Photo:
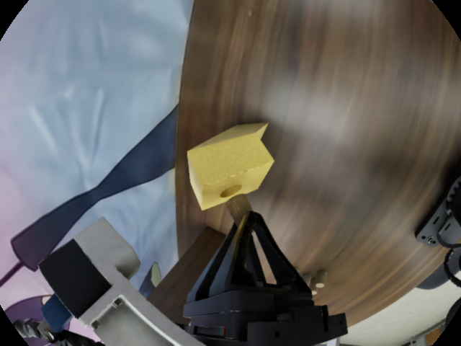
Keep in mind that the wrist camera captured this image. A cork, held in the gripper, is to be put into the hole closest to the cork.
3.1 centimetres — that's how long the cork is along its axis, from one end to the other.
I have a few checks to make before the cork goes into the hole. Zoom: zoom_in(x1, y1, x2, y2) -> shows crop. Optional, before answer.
zoom_in(190, 130, 290, 230)
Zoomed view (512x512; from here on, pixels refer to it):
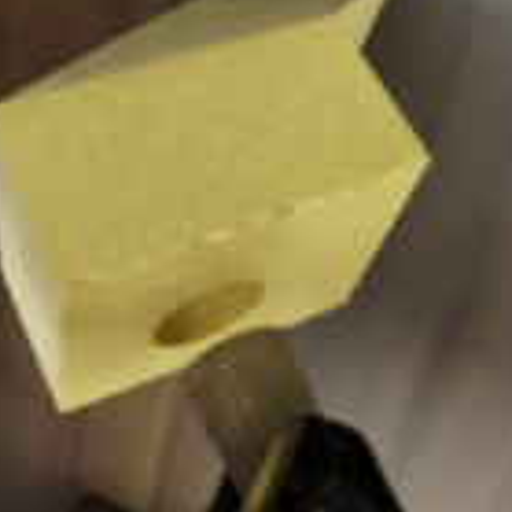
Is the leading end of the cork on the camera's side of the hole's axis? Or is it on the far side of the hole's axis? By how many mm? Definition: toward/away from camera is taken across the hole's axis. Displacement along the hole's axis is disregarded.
13 mm to the camera's side
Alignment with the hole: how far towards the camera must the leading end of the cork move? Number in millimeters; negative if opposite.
-13
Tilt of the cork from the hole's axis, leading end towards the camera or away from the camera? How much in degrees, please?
4.7 degrees away
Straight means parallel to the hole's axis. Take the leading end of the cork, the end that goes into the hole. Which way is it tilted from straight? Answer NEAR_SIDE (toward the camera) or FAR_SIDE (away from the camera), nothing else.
FAR_SIDE
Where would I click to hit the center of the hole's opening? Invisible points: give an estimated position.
(209, 314)
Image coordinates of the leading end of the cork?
(232, 360)
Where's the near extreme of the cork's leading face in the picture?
(221, 339)
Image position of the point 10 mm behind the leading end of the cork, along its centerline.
(257, 410)
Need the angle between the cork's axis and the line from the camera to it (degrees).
69.3
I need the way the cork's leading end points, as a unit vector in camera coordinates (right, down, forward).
[-0.41, -0.77, 0.48]
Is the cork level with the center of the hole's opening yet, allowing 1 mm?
no
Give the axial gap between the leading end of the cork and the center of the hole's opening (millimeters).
14
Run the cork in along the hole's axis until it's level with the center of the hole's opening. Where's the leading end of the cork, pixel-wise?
(198, 293)
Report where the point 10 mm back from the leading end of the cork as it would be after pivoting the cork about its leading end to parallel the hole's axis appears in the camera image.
(258, 411)
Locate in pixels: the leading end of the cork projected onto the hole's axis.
(241, 377)
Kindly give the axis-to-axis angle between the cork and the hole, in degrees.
4.7
